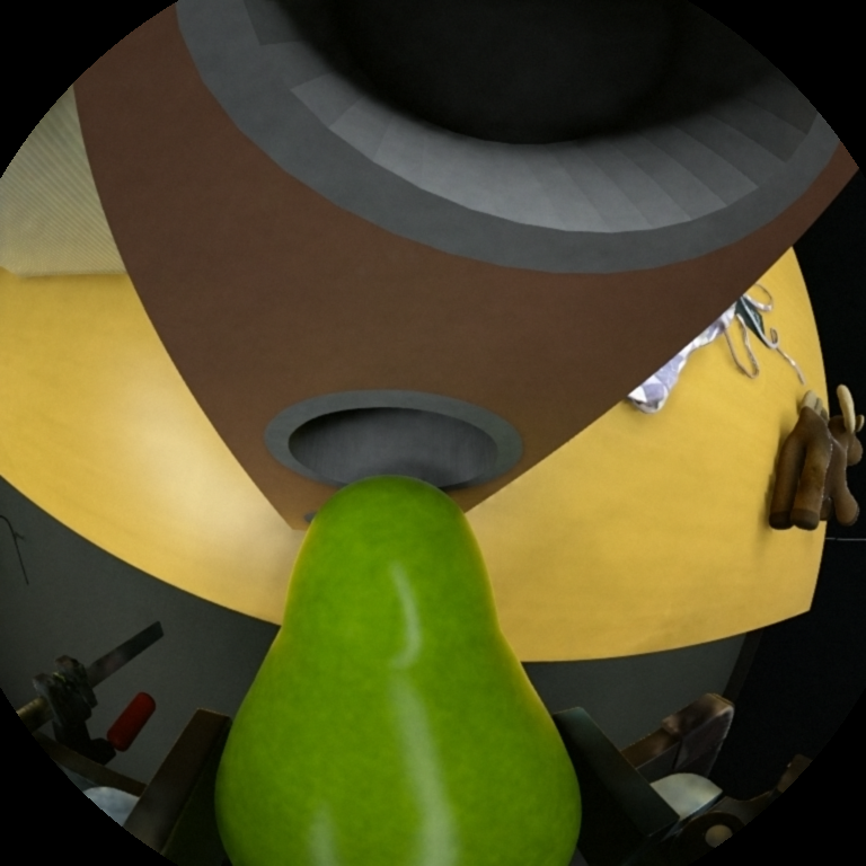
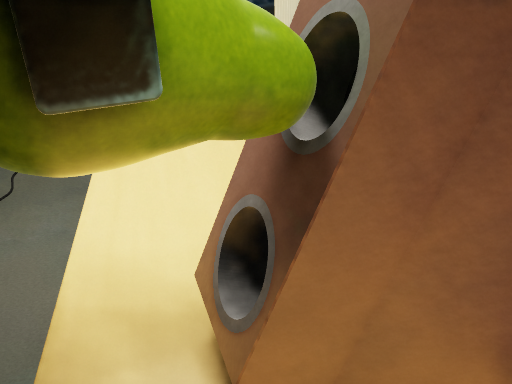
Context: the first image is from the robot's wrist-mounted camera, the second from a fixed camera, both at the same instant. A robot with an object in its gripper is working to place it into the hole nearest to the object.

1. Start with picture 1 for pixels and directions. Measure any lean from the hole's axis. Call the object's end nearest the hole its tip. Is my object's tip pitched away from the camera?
No.
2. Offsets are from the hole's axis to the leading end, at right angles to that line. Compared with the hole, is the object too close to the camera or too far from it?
Too far
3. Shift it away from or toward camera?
Toward
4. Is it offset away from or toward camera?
Away
